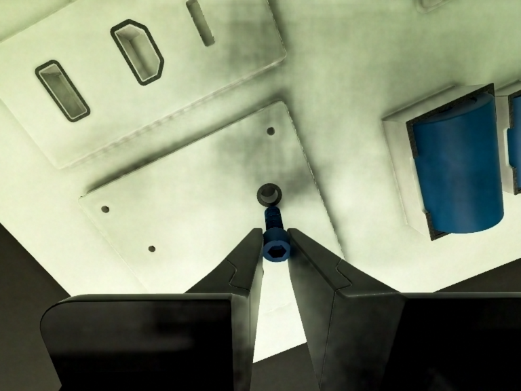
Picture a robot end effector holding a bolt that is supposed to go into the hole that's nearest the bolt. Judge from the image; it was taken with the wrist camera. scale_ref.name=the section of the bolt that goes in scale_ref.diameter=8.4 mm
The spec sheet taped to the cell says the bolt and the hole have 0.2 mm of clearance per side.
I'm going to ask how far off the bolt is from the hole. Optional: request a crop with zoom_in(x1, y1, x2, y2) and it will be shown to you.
zoom_in(210, 150, 310, 250)
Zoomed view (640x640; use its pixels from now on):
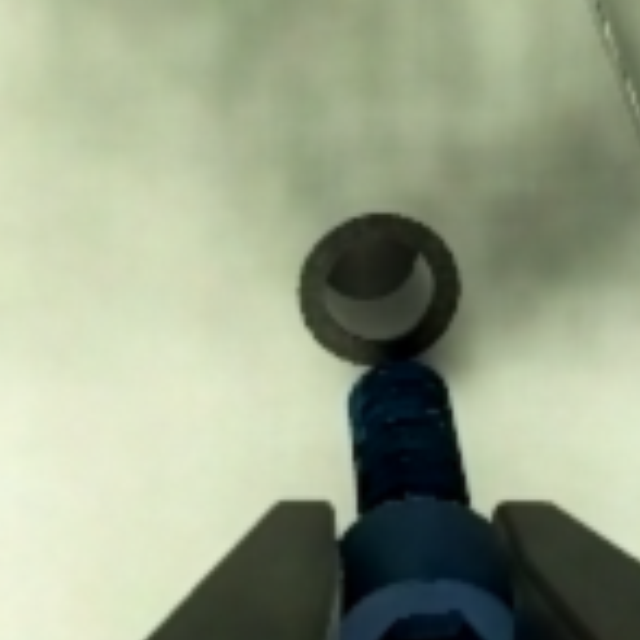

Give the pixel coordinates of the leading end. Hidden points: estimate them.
[398, 399]

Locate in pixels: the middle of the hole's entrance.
[379, 291]

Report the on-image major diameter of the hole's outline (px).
110 px

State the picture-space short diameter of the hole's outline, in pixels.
102 px

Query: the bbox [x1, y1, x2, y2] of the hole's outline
[324, 239, 432, 342]

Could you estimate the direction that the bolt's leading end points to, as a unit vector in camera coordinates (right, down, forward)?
[-0.02, -0.50, 0.87]

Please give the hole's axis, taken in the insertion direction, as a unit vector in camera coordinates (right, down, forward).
[-0.08, -0.34, 0.94]

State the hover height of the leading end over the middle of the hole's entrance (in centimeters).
0.2 cm

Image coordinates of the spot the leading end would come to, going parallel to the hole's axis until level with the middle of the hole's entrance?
[395, 389]

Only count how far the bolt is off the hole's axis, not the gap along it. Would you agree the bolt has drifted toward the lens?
No

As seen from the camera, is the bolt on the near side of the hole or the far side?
far

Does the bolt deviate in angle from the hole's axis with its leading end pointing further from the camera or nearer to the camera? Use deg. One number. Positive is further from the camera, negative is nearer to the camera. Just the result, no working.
-9

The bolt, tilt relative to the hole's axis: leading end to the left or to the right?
right
